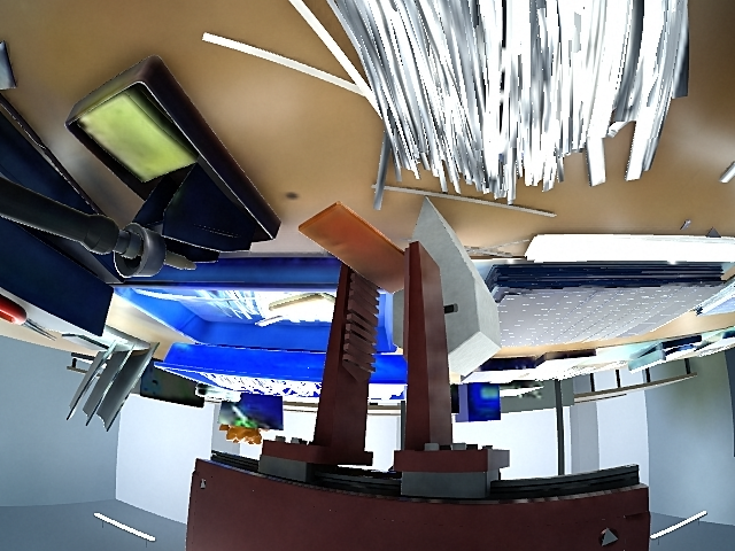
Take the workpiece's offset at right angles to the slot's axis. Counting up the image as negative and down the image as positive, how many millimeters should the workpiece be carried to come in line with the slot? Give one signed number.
+3.8 mm
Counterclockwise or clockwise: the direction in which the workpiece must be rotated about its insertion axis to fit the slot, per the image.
clockwise
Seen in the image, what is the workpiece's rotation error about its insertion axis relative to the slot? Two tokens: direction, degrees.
anticlockwise 10
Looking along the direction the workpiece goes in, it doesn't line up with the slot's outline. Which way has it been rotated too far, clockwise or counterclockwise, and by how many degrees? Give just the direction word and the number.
counterclockwise 10
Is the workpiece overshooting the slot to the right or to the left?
right
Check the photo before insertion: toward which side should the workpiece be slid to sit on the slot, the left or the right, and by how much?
The left, 3.7 mm
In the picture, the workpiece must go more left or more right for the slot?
More left
